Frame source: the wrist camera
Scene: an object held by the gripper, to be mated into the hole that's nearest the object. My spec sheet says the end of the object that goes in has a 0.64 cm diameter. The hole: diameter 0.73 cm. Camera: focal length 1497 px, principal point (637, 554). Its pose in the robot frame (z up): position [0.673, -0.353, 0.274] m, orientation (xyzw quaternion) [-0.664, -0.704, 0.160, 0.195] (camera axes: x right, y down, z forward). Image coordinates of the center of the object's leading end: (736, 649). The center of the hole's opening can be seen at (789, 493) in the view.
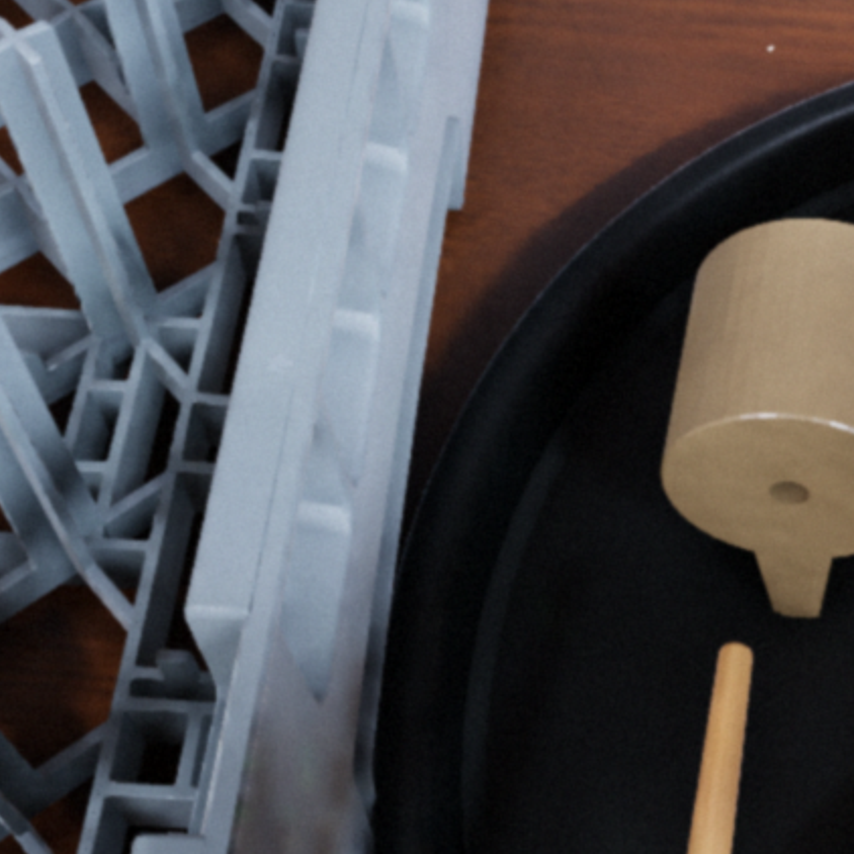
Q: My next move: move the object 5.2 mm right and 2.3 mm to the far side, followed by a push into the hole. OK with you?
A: No. Tilt the object's back end 7 deg to the far side, pivoting on its leading end. Then make that move, and slide it straight in.
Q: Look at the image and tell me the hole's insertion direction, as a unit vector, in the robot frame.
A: [-0.99, 0.12, 0.00]
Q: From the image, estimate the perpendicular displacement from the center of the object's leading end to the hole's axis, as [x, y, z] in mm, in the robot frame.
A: [0.6, 5.3, -2.0]
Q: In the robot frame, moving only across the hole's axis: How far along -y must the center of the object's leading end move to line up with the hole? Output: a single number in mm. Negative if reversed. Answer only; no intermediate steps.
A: -5.3
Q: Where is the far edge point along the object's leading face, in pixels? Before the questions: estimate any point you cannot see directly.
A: (735, 658)
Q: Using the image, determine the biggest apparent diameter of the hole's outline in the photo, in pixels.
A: 42 px
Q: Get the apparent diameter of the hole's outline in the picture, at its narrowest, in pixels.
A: 22 px
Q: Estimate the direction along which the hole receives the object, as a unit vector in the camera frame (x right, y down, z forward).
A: [0.16, -0.86, 0.49]
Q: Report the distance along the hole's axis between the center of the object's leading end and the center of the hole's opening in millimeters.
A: 33.0 mm
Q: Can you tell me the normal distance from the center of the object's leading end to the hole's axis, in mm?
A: 5.7 mm
